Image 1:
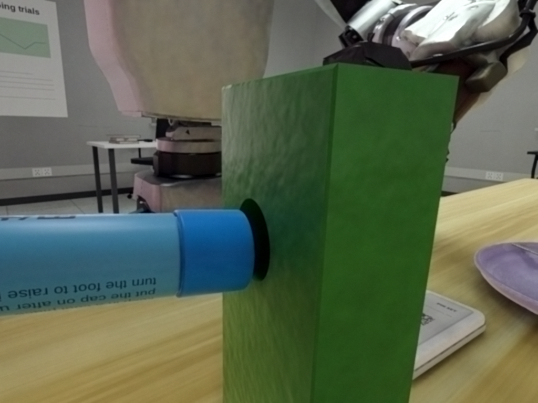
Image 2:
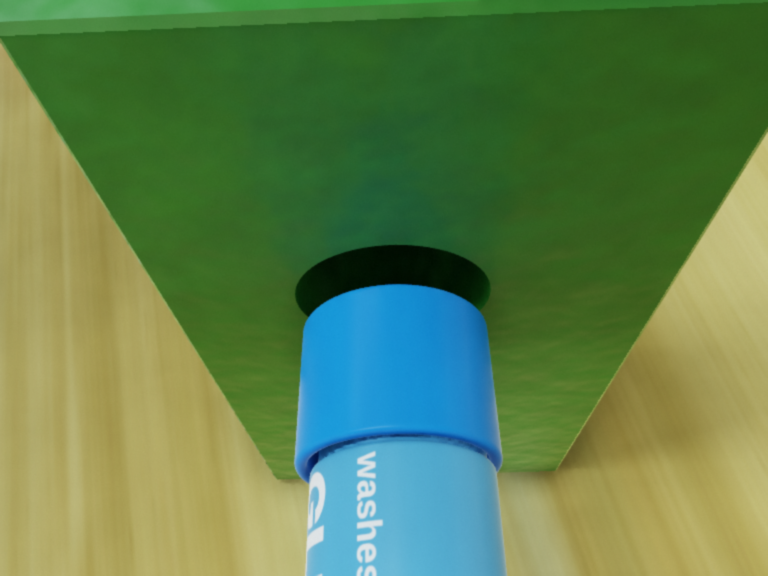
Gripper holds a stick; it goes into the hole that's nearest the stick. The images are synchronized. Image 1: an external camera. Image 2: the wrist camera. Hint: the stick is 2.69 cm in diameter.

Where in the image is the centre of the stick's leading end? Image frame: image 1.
(239, 249)
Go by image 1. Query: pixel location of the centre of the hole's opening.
(251, 239)
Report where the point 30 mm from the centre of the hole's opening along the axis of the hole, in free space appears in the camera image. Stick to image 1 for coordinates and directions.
(157, 252)
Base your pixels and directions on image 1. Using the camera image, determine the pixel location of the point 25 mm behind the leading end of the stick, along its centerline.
(160, 254)
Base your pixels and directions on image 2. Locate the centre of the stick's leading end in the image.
(394, 332)
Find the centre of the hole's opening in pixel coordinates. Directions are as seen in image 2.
(392, 296)
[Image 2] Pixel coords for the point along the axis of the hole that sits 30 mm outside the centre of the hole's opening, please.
(399, 507)
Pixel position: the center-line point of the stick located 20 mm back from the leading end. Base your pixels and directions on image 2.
(398, 465)
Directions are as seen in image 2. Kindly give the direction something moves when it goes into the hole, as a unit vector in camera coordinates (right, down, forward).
[-0.02, -0.87, 0.49]
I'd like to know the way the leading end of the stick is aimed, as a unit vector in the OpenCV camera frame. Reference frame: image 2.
[-0.01, -0.83, 0.56]
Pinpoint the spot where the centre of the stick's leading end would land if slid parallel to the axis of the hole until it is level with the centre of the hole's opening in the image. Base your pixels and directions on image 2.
(394, 305)
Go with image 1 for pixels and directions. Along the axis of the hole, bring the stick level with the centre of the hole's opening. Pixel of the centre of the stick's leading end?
(251, 247)
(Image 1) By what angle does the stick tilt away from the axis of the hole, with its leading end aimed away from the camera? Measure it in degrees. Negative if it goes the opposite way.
1
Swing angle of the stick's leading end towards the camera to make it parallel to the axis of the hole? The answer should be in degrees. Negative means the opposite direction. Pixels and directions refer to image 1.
1
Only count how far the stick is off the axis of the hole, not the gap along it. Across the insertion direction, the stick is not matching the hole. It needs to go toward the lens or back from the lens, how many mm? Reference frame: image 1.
Toward the lens, 1 mm.
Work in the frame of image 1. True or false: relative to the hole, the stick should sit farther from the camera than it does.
False
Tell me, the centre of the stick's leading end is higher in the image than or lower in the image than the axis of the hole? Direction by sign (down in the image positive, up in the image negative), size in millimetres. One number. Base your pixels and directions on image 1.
3
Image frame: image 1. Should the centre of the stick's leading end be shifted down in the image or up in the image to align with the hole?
up
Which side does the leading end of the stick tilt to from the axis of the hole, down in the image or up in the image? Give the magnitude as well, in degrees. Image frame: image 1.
4 degrees down
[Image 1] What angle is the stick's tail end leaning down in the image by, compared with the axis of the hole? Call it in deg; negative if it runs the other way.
-4
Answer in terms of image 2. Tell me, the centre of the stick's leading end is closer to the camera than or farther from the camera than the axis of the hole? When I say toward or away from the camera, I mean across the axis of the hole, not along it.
farther
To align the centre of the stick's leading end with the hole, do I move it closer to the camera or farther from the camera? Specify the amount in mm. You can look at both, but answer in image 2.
3 mm closer
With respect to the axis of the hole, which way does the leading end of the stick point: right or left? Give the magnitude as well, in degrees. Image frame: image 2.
0 degrees
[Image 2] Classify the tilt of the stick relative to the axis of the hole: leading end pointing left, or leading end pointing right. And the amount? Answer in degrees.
0 degrees
